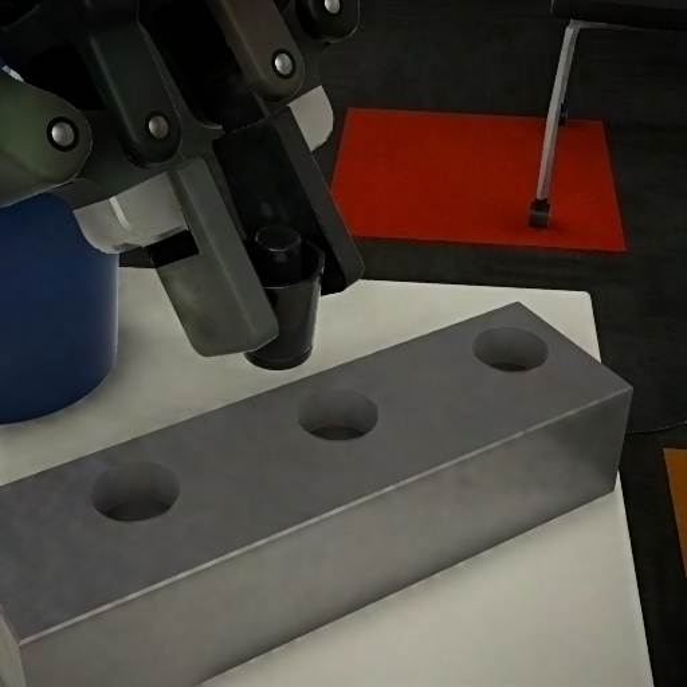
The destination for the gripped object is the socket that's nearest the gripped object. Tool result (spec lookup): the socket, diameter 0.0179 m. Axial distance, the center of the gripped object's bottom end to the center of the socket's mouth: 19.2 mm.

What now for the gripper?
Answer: Tilt the gripped object's rear end 5° to the far side, pivoting on its leading end. Shift the gripped object 12.8 mm right and 2.0 mm to the far side. Then guide it straight in.
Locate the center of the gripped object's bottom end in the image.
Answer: [276, 347]
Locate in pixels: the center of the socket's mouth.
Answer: [337, 414]
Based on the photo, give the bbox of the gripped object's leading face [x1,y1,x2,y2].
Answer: [240, 324, 313, 371]
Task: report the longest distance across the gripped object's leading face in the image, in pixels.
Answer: 73 px
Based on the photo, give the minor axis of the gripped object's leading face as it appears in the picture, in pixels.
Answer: 47 px
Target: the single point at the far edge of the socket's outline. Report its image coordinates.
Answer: [336, 388]
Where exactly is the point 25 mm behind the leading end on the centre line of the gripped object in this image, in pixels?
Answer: [277, 249]
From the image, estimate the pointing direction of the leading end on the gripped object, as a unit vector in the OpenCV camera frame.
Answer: [-0.04, 0.76, 0.64]
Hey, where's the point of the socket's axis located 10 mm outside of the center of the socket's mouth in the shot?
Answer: [338, 377]
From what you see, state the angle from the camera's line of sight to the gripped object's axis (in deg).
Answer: 50°
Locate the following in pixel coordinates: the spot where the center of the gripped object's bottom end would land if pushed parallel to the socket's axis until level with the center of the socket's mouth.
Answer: [278, 420]
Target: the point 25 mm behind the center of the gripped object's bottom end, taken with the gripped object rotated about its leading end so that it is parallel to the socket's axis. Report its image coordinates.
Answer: [274, 243]
